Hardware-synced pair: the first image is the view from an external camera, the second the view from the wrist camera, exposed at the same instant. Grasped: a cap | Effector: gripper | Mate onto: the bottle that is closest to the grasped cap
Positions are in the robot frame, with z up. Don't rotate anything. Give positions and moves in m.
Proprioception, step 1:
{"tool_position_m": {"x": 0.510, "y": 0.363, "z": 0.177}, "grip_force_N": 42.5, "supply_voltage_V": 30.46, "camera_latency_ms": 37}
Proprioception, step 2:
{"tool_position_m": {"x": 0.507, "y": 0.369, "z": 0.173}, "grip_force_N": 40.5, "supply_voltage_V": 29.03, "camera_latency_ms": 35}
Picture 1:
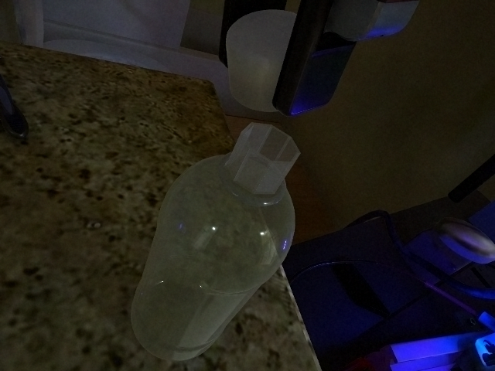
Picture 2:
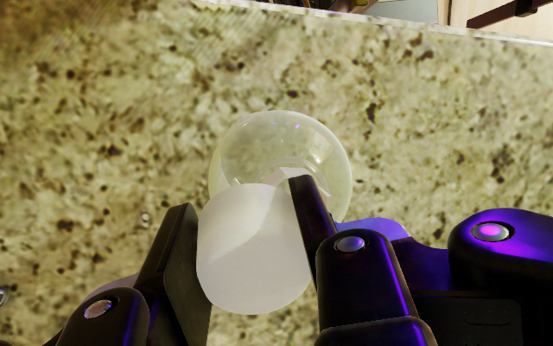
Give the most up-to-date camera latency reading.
35 ms
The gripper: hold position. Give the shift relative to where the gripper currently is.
{"x": 0.000, "y": 0.000, "z": 0.000}
